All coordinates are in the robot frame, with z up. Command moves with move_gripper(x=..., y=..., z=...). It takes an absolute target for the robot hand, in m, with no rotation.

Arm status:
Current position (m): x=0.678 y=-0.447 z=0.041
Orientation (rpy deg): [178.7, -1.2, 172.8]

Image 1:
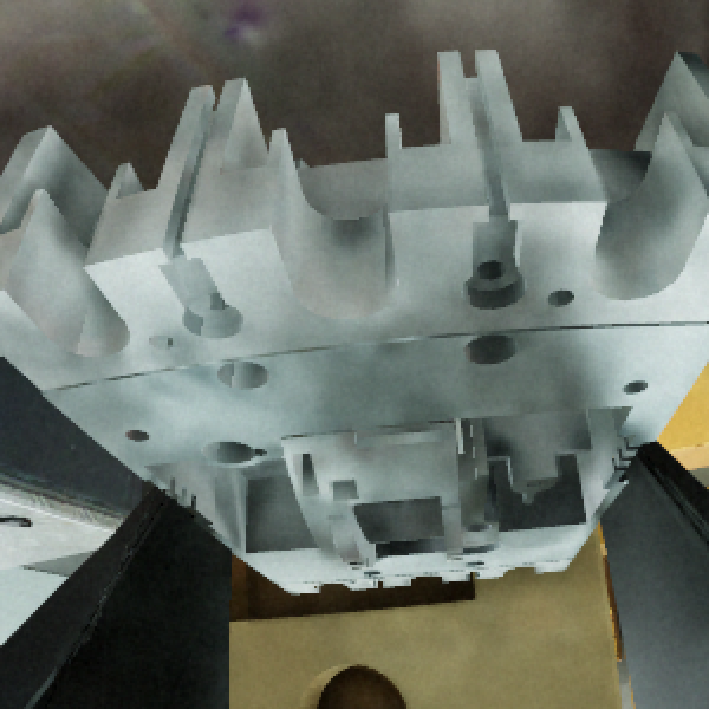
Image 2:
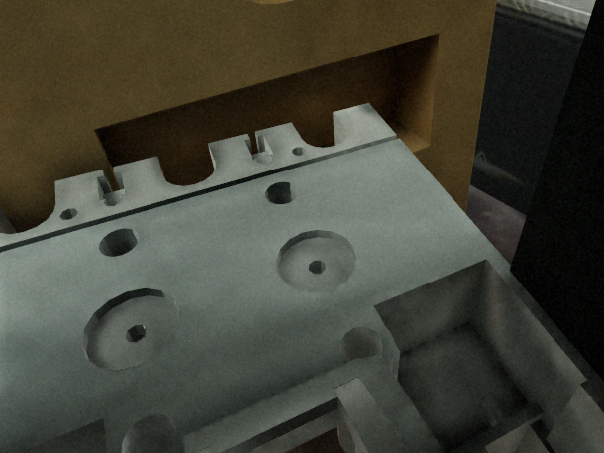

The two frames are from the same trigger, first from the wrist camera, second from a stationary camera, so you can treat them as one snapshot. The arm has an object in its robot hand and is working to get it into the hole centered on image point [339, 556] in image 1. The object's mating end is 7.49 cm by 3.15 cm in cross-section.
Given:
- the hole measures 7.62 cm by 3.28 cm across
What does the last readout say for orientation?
[178.7, -1.2, 172.8]
